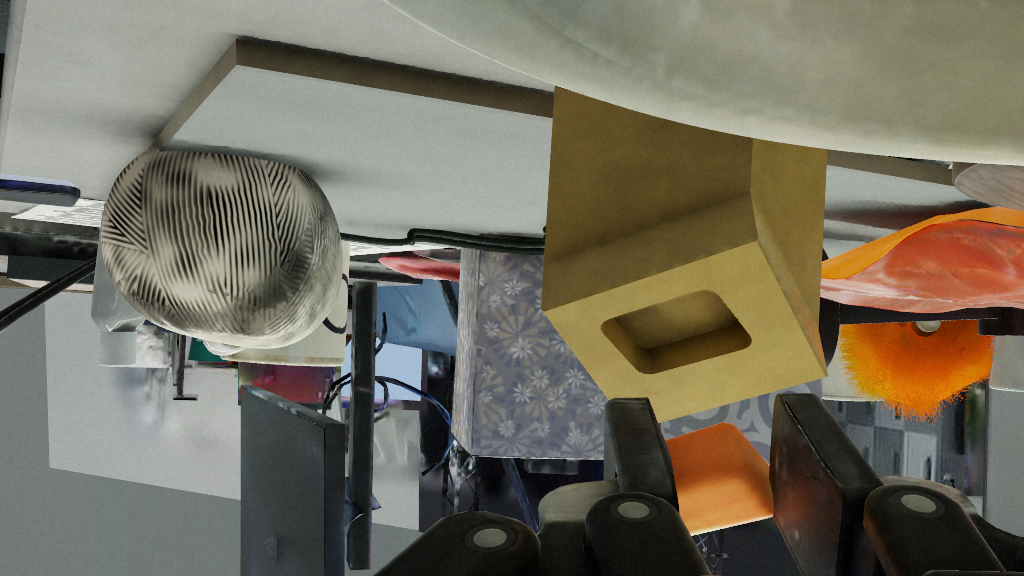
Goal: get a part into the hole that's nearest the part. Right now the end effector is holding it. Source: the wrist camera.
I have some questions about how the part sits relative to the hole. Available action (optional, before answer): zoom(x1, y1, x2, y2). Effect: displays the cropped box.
zoom(510, 150, 880, 520)
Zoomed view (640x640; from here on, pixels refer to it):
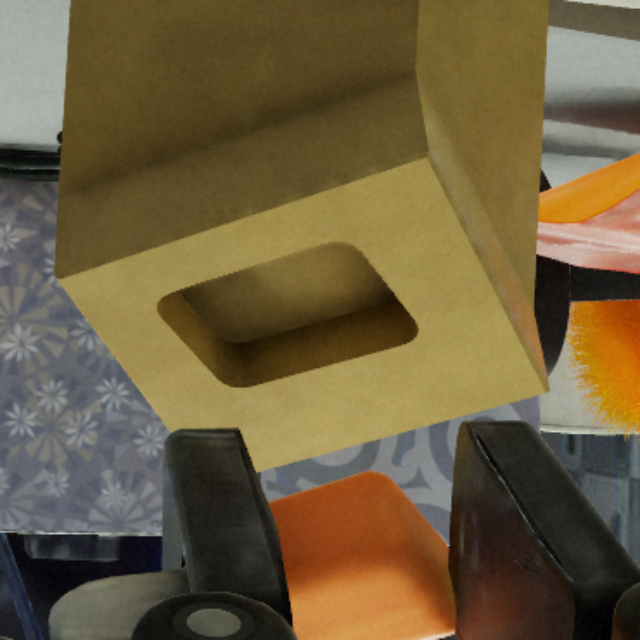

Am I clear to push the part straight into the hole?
No. Swing the part's tail end 3 degrees away from the camera, pivoting on its leading end. Shift the part 2.2 mm left. Then guide it straight in.
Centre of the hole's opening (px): (287, 319)
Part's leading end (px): (324, 528)
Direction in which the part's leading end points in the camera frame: [0.06, -0.67, 0.74]
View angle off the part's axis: 51 degrees
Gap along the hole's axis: 29.7 mm
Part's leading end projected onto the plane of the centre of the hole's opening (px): (306, 317)
